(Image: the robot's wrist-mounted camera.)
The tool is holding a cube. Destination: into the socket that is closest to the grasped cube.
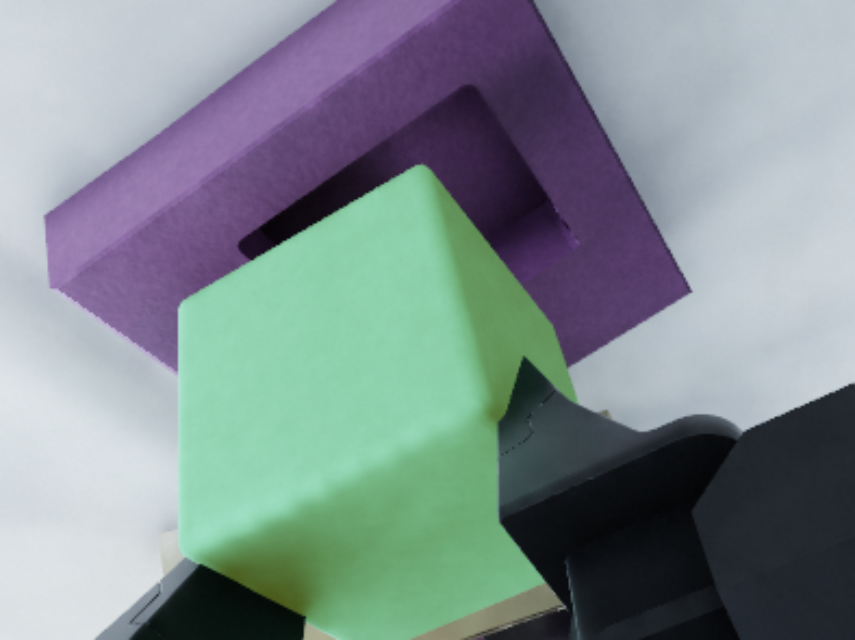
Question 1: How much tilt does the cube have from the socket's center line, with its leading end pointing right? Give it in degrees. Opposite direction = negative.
8
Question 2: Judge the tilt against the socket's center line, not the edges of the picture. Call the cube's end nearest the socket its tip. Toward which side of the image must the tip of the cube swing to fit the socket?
Left
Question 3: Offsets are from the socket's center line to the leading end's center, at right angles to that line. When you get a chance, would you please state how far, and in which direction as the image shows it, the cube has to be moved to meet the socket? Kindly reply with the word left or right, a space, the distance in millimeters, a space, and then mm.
right 15.1 mm
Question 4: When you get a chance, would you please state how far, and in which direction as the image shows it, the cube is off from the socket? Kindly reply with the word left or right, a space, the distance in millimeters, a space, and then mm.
left 15.1 mm
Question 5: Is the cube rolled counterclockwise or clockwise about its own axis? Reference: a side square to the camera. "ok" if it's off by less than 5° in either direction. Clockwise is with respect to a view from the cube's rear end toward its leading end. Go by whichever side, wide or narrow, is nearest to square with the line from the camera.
counterclockwise
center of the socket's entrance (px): (419, 245)
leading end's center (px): (374, 312)
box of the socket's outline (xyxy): [232, 79, 581, 375]
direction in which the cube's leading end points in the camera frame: [-0.16, -0.74, 0.66]
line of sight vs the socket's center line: 44°
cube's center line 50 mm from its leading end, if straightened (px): (446, 497)
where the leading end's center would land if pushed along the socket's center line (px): (354, 260)
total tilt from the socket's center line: 8°
